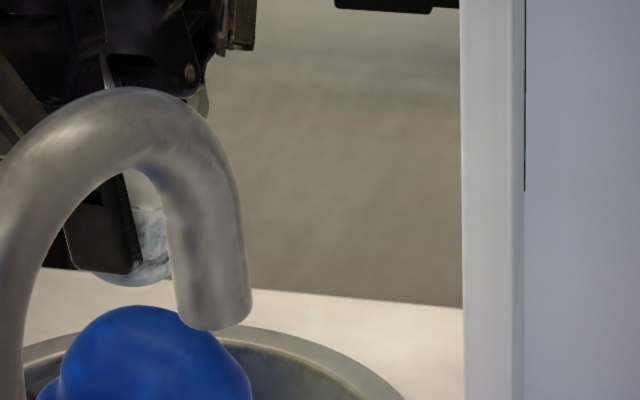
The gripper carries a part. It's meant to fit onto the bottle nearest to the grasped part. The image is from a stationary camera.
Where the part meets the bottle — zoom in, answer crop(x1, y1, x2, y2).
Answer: crop(0, 120, 280, 400)
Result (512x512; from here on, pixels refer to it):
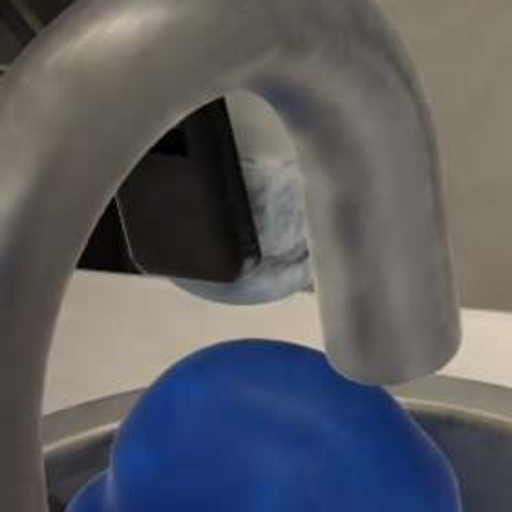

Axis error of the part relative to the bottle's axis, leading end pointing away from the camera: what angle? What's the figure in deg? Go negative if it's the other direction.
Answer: +8

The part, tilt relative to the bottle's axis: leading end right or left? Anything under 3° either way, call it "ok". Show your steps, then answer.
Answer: Leading end at (234, 254)
20 mm back along its center line: (247, 149)
If it were straight, that would be at (225, 139)
The difference has a component of 21.7 px right
At about 6.7 px/mm, that's 21.7 / 6.7 = 3.2 mm
Its top leans asin(3.2 / 20) = 9° that way, so its leading end points left
Answer: left

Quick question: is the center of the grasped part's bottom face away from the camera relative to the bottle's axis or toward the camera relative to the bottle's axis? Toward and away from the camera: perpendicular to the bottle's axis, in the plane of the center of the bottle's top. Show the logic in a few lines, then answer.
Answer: Leading end at (234, 254), bottle at (253, 359)
Gap along the axis ≈ 17.3 mm
Pushed straight on, it lands at (243, 351)
Its miss has a component of 8.4 px away from the camera
Scale that way ≈ 3.39 px/mm
Offset = 8.4 / 3.39 = 2.5 mm
Answer: away

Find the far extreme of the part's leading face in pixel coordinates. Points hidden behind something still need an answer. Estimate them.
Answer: (232, 204)

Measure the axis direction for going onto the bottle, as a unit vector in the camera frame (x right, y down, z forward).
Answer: [0.03, 0.88, 0.48]

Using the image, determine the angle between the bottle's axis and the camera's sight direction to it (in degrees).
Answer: 59
